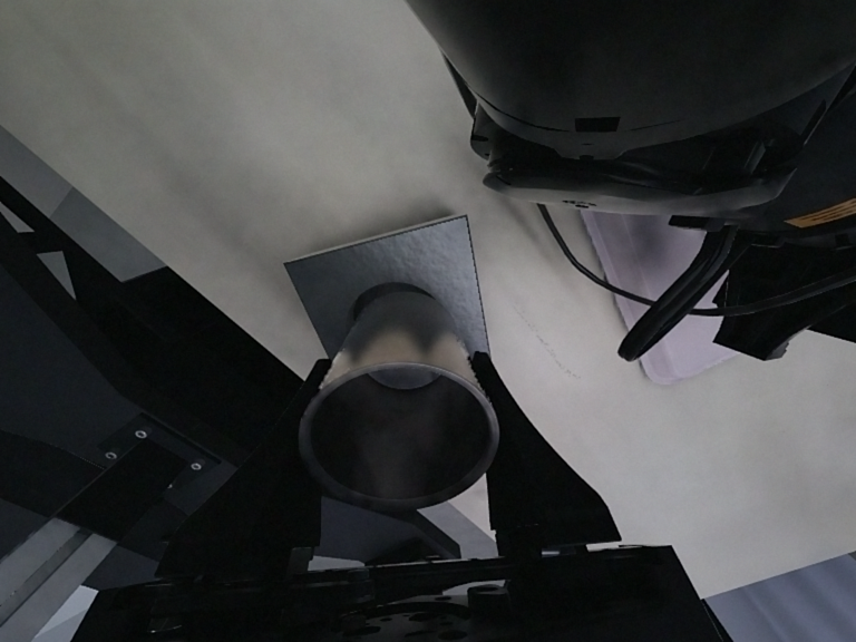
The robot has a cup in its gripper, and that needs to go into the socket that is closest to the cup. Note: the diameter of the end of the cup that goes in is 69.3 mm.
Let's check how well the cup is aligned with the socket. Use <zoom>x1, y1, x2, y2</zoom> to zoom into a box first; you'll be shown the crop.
<zoom>240, 220, 550, 530</zoom>
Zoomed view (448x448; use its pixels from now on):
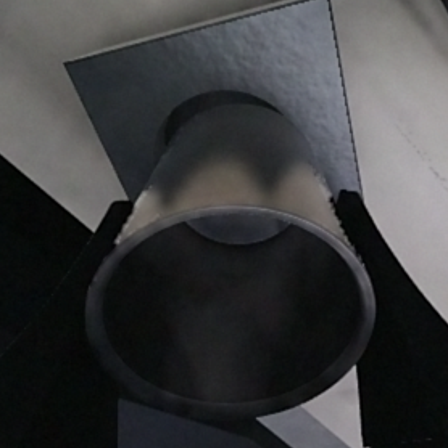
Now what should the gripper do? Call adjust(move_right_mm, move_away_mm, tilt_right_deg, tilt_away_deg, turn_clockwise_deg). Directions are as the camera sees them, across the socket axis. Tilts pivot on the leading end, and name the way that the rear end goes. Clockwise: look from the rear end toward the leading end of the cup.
adjust(-6.6, -0.7, -1, 1, 0)
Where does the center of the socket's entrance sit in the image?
[227, 161]
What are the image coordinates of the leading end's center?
[240, 178]
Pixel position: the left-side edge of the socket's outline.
[153, 152]
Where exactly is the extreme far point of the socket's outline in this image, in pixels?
[220, 221]
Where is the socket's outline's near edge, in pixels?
[236, 90]
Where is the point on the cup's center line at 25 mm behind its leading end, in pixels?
[239, 208]
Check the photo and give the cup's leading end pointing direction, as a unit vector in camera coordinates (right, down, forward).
[-0.06, -0.38, 0.92]
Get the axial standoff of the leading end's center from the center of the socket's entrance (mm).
14
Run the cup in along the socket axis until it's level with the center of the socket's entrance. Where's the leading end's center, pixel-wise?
[241, 164]
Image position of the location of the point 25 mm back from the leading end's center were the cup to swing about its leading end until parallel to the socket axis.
[237, 209]
